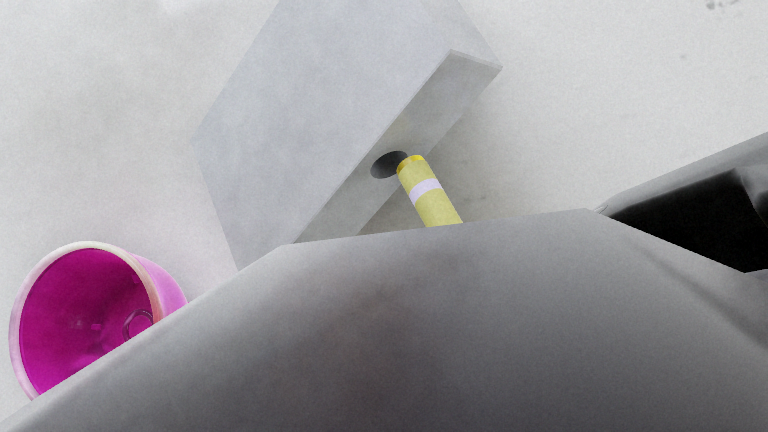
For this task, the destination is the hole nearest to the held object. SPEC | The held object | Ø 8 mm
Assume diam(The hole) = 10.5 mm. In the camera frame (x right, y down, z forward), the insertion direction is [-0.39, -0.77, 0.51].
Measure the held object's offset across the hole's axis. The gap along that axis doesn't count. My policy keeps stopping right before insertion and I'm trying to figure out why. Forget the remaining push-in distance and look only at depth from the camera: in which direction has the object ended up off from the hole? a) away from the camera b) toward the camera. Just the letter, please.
b
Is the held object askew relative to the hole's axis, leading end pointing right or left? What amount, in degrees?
1° left
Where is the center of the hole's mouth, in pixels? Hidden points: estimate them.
[389, 164]
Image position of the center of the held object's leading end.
[409, 164]
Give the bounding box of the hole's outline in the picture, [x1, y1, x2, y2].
[370, 150, 407, 178]
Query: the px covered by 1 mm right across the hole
3.9
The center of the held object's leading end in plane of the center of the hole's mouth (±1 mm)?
no
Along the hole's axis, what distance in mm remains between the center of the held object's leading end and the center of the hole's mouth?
5 mm
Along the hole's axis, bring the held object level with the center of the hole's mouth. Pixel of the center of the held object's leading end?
[400, 149]
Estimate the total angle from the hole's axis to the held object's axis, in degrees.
2
